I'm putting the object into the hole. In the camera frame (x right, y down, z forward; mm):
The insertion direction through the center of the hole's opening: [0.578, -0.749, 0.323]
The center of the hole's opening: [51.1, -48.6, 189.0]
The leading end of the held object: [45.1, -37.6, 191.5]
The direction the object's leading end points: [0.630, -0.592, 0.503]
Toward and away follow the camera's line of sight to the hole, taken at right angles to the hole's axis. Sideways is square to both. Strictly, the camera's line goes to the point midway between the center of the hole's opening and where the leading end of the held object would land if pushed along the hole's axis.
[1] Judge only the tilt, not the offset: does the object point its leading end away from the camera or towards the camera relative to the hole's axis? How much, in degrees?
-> away, 12°

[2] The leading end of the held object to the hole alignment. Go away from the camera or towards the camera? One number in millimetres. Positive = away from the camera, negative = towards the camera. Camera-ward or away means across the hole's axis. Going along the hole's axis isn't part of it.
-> -7

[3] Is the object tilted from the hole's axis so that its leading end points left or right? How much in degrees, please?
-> right, 7°
